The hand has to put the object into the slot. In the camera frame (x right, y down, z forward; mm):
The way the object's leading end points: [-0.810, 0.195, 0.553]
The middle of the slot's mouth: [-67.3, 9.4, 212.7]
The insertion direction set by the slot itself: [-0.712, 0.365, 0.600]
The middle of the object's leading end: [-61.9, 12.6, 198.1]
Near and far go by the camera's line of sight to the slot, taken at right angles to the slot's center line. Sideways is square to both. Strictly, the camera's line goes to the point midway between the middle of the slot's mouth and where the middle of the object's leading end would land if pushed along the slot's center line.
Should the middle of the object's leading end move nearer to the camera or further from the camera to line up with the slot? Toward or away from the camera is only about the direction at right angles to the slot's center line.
Further
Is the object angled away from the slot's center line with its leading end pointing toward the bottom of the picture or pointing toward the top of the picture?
Up
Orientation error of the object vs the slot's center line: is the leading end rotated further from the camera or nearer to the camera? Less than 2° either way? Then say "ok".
ok
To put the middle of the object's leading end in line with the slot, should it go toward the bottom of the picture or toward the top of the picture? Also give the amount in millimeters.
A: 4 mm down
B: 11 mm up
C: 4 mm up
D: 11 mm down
C
